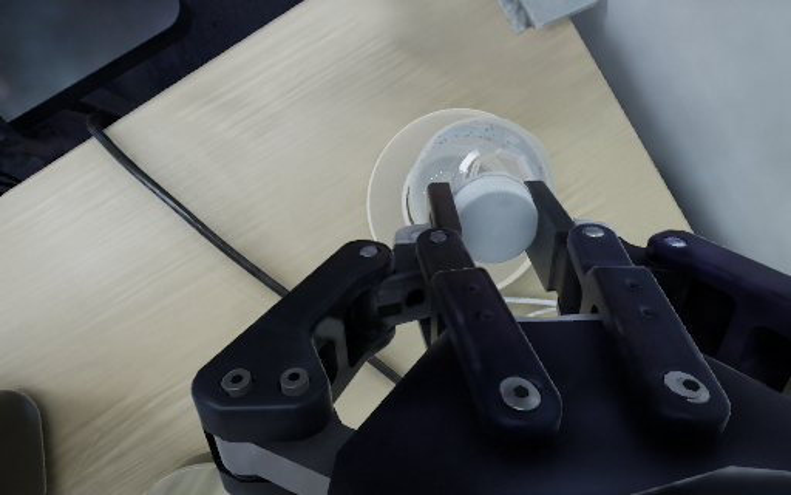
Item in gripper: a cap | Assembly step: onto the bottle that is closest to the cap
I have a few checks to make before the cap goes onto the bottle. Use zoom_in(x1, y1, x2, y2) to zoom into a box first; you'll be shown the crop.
zoom_in(390, 100, 610, 320)
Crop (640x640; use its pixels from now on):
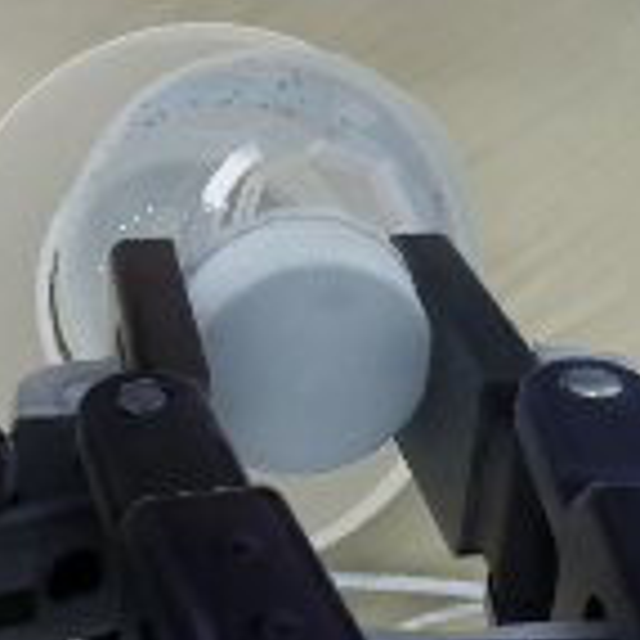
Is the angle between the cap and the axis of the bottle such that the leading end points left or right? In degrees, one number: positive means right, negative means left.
-2
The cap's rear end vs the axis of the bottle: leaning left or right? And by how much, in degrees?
2° right
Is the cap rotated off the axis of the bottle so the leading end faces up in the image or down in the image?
Up
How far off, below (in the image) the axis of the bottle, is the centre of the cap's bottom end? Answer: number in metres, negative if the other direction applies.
0.011
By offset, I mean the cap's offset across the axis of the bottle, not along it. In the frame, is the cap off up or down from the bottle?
down
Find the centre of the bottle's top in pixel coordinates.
(327, 235)
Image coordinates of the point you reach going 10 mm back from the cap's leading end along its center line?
(304, 364)
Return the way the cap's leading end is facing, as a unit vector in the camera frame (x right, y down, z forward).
[-0.02, -0.53, 0.85]
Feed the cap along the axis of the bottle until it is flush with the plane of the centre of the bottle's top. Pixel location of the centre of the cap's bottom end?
(269, 322)
